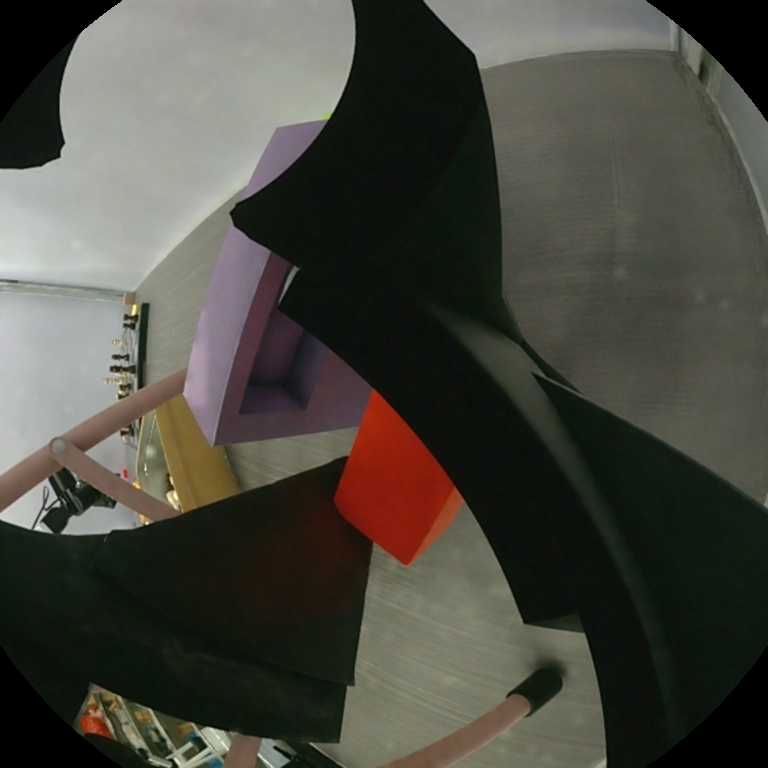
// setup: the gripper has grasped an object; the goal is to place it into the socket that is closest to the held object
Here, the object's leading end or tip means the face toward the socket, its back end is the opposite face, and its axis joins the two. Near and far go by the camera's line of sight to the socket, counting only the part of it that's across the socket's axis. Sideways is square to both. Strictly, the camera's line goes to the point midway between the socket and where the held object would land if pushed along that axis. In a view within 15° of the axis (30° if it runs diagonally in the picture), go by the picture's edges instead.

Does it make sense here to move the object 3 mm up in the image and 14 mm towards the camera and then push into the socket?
Not yet. Tilt the object's back end 6 degrees down in the image, pivoting on its leading end. Then make that move, and slide it straight in.
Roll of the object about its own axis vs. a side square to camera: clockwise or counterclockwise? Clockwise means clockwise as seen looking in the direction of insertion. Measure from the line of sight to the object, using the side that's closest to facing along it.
counterclockwise
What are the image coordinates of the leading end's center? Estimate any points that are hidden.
(387, 420)
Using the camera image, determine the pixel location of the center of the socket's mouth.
(301, 336)
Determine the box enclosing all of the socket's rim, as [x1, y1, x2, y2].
[238, 236, 367, 414]
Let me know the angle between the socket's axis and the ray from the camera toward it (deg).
43
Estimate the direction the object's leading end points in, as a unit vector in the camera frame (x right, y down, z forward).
[-0.76, -0.43, 0.49]
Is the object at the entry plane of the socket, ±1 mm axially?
no
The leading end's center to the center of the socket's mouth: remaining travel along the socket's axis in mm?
30 mm
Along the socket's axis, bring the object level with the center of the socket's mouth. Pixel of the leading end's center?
(319, 365)
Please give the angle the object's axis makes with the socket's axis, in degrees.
6
